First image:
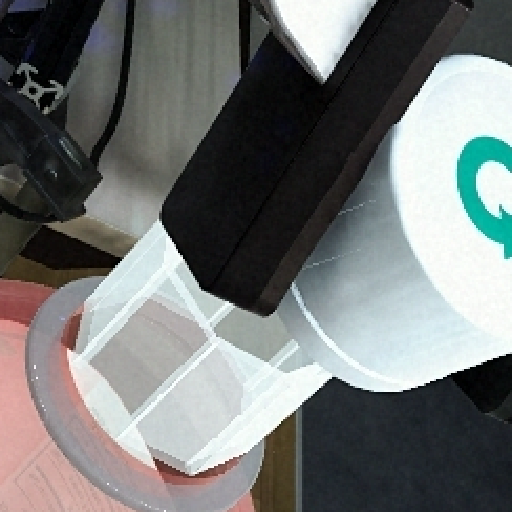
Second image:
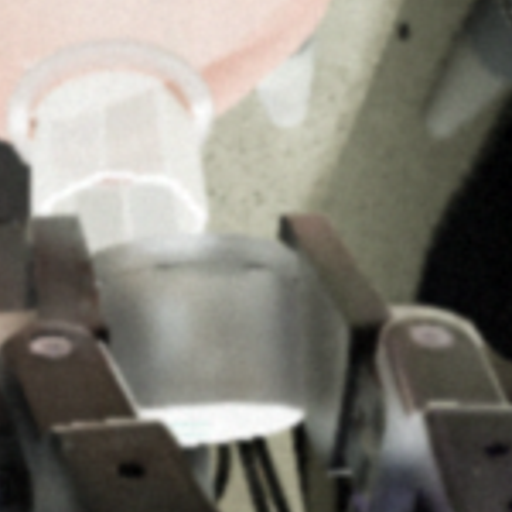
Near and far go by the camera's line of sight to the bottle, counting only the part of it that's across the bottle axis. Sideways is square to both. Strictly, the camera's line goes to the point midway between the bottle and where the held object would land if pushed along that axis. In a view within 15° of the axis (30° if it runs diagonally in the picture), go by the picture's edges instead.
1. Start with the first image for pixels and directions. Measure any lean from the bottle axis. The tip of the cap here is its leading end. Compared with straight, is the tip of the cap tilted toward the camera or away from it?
The tip is tilted 16.4° away from the camera.
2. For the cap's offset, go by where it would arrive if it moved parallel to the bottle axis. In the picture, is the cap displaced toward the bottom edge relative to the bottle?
Yes
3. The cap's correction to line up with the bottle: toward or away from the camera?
Toward
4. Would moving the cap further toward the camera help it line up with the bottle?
Yes
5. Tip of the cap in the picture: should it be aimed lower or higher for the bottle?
lower
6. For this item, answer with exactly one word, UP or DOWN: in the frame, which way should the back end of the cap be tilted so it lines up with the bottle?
UP
